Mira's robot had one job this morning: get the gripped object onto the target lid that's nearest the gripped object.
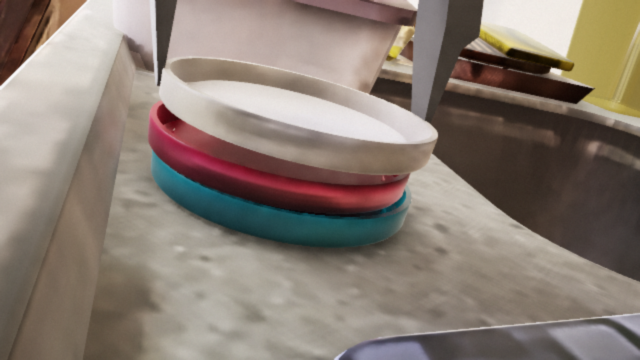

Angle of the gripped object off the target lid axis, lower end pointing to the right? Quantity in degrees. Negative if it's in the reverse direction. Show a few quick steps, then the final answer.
Lower end at [296, 124]
10 mm back along its center line: [304, 91]
If it were straight, that would be at [303, 91]
The difference has a component of 0.7 px to the right
At about 3.43 px/mm, that's 0.7 / 3.43 = 0.2 mm
Its tail end leans asin(0.2 / 10) = 1° that way, so its lower end points to the left
Answer: -1
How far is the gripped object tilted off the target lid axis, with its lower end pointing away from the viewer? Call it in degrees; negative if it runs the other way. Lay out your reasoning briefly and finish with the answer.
If it were straight, the gripped object would be seen about 76° from end-on
It's seen about 77° from end-on
Its tail end leans 77 - 76 = 1° away from the viewer, so its lower end points toward the viewer
Answer: -1
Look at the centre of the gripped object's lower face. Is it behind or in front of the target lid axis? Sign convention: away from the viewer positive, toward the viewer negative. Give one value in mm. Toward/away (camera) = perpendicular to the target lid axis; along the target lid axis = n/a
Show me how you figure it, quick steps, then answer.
Lower end at [296, 124], target lid at [284, 133]
Gap along the axis ≈ 5.4 mm
Pushed straight on, it lands at [292, 141]
Its miss has a component of 6.1 px toward the viewer
Scale that way ≈ 0.86 px/mm
Offset = 6.1 / 0.86 = 7.1 mm
Answer: -7.1
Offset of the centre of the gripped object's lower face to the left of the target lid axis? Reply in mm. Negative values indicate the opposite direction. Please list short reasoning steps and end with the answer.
Lower end at [296, 124], target lid at [284, 133]
Gap along the axis ≈ 5.4 mm
Pushed straight on, it lands at [292, 141]
Its miss has a component of 9.4 px to the right
Scale that way ≈ 3.29 px/mm
Offset = 9.4 / 3.29 = 2.9 mm
Answer: -2.9
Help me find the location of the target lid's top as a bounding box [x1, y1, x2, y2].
[150, 93, 411, 185]
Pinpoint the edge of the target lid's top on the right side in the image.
[412, 162]
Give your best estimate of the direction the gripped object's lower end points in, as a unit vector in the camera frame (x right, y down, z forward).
[-0.25, 0.92, 0.30]
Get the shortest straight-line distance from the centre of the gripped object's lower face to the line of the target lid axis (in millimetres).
7.6
